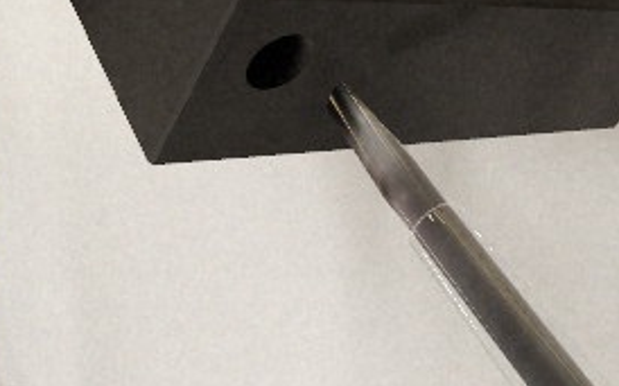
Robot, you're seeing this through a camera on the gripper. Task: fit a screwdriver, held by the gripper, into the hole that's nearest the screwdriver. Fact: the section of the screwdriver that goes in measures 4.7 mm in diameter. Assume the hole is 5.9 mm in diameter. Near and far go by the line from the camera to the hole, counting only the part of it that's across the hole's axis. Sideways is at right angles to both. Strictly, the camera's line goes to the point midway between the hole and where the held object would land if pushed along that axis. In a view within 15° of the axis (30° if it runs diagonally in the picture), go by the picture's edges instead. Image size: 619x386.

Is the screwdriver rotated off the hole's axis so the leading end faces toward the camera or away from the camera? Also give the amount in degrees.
0°
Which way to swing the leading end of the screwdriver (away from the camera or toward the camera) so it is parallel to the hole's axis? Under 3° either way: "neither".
neither
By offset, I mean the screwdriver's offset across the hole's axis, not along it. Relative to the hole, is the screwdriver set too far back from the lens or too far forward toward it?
Too far back from the lens, 4.7 mm.
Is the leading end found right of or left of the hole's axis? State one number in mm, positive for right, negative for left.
+2.2
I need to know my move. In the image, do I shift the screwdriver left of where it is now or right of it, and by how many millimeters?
Left of it, 2.2 mm
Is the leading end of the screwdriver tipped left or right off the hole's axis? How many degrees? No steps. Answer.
3° left
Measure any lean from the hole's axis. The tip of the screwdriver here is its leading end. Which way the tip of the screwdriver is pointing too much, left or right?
It points too much to the left.
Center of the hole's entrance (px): (279, 62)
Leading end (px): (334, 94)
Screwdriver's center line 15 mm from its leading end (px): (443, 235)
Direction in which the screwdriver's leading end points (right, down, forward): [-0.50, -0.57, 0.65]
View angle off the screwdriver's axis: 58°
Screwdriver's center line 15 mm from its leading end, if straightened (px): (434, 243)
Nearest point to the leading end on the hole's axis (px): (292, 82)
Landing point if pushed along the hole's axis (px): (320, 74)
